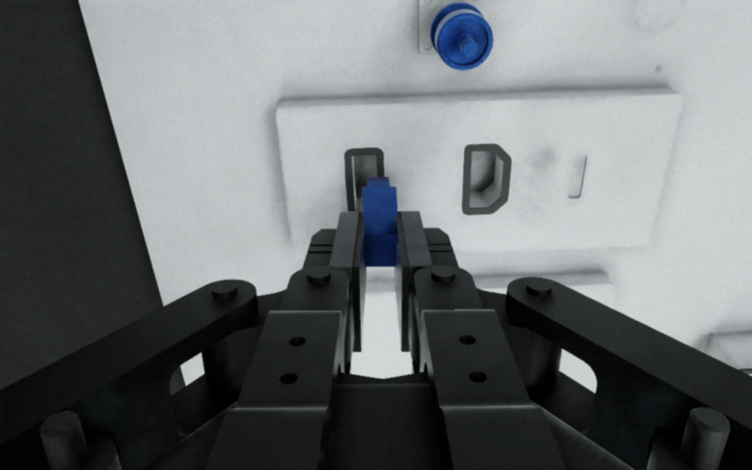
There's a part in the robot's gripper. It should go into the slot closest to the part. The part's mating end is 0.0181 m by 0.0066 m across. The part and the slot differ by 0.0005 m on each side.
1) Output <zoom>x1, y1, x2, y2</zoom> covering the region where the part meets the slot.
<zoom>290, 130, 440, 280</zoom>
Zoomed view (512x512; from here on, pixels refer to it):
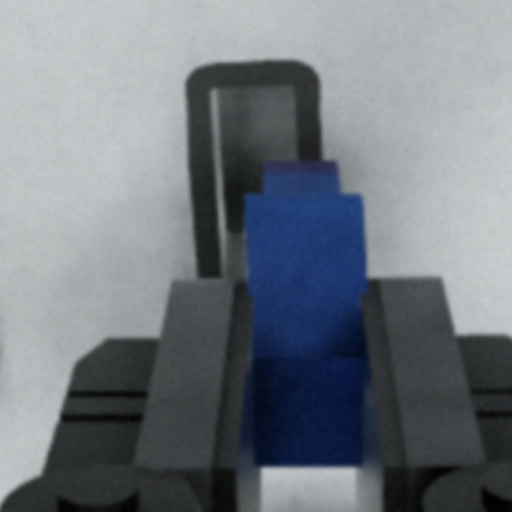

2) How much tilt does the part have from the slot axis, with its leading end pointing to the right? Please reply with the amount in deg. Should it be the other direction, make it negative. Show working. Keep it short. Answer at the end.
Leading end at [300, 252]
20 mm back along its center line: [306, 366]
If it were straight, that would be at [302, 366]
The difference has a component of 3.7 px to the right
At about 12.58 px/mm, that's 3.7 / 12.58 = 0.3 mm
Its rear end leans asin(0.3 / 20) = 1° that way, so its leading end points to the left
Answer: -1

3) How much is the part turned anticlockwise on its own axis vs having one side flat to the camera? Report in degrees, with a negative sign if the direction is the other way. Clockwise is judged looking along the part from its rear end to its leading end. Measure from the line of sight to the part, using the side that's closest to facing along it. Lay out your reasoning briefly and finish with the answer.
Across its leading end, its midline runs from [263, 253] to [337, 252]
Square to the camera, that would run from [263, 254] to [337, 250]
So it's rolled about 3° clockwise
Answer: -3

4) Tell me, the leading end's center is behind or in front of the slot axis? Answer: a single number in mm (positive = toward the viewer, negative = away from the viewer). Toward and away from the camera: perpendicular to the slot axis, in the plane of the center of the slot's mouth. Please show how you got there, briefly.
Leading end at [300, 252], slot at [257, 188]
Gap along the axis ≈ 5.5 mm
Pushed straight in, it lands at [299, 225]
Its miss has a component of 37.5 px away from the viewer
Scale that way ≈ 10.03 px/mm
Offset = 37.5 / 10.03 = 3.7 mm
Answer: -3.7

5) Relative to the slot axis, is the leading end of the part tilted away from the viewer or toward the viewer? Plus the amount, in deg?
0°
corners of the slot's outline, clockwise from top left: [208, 87], [295, 84], [304, 283], [221, 286]
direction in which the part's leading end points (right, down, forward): [-0.02, -0.50, 0.87]
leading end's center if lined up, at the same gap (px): [257, 214]
